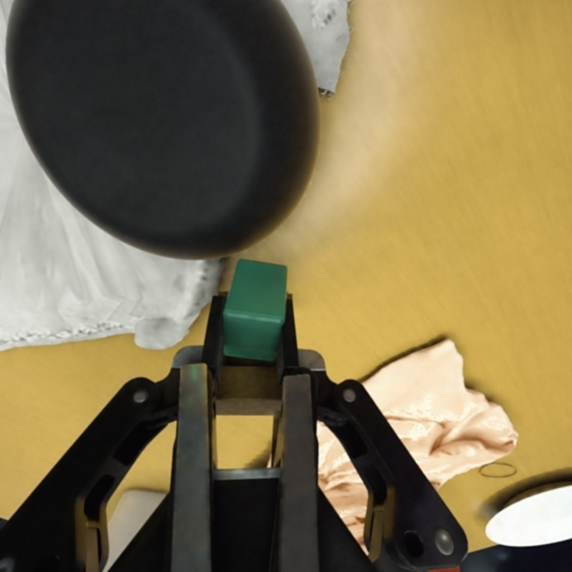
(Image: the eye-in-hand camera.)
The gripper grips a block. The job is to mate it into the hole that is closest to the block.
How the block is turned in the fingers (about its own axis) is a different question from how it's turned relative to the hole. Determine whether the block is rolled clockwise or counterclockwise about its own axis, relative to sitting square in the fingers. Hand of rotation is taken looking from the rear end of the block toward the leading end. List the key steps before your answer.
Across its leading end, its midline runs from (230, 326) to (277, 332)
Square in the fingers, that would run from (230, 328) to (277, 331)
So it's rolled about 6° clockwise
Final answer: clockwise
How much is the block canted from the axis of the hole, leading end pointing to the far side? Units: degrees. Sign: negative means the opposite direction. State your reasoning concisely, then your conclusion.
Leading end at (253, 329)
30 mm back along its center line: (258, 295)
If it were straight, that would be at (252, 299)
The difference has a component of 3.3 px to the far side
At about 1.48 px/mm, that's 3.3 / 1.48 = 2.2 mm
Its rear end leans asin(2.2 / 30) = 4° that way, so its leading end points to the near side
Final answer: -4
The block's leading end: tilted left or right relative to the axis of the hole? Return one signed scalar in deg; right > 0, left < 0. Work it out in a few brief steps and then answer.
Leading end at (253, 329)
30 mm back along its center line: (258, 295)
If it were straight, that would be at (252, 299)
The difference has a component of 5.6 px right
At about 1.91 px/mm, that's 5.6 / 1.91 = 2.9 mm
Its rear end leans asin(2.9 / 30) = 6° that way, so its leading end points left
Final answer: -6
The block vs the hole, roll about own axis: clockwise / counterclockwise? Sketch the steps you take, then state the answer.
Across its leading end, its midline runs from (230, 326) to (277, 332)
Matched to the hole, that would run from (230, 328) to (277, 331)
So it's rolled about 4° clockwise
Final answer: clockwise
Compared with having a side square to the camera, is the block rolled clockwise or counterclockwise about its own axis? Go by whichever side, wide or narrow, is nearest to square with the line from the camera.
clockwise
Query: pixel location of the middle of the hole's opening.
(251, 331)
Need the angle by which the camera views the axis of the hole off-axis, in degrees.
32 degrees
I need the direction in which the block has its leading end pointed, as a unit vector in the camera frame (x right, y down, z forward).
[-0.16, 0.71, 0.68]
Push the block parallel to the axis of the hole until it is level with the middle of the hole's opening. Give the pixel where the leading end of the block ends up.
(254, 334)
